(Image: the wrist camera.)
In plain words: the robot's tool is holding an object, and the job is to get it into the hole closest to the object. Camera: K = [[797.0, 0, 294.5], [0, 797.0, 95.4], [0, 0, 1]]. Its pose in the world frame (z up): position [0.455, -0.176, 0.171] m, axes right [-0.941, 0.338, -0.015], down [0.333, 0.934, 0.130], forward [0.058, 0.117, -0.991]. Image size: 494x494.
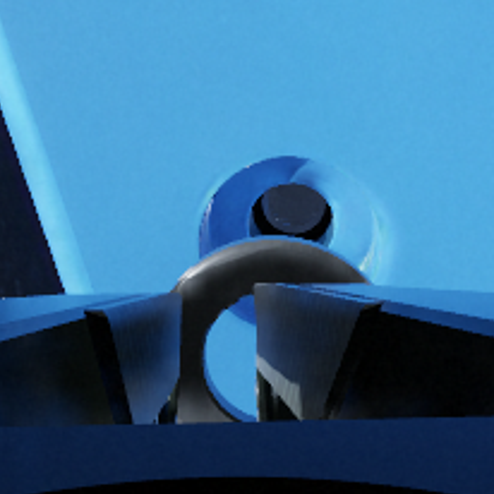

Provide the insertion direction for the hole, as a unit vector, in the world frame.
[0.00, 0.00, -1.00]

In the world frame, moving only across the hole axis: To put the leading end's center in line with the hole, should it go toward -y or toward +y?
+y

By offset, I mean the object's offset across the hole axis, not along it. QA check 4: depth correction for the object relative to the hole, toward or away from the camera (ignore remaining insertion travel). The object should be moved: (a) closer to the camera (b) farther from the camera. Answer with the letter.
b

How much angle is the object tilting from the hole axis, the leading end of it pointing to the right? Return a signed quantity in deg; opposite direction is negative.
1

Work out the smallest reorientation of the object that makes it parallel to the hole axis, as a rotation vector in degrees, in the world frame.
[0, -1, 0]

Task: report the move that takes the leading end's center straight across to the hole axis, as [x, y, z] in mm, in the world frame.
[3.8, 11.0, 0.0]
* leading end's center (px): [275, 352]
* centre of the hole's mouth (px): [289, 245]
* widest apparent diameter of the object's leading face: 244 px
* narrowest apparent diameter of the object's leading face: 230 px
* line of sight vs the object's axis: 26 degrees
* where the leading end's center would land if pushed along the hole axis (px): [289, 194]
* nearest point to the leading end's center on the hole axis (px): [276, 441]
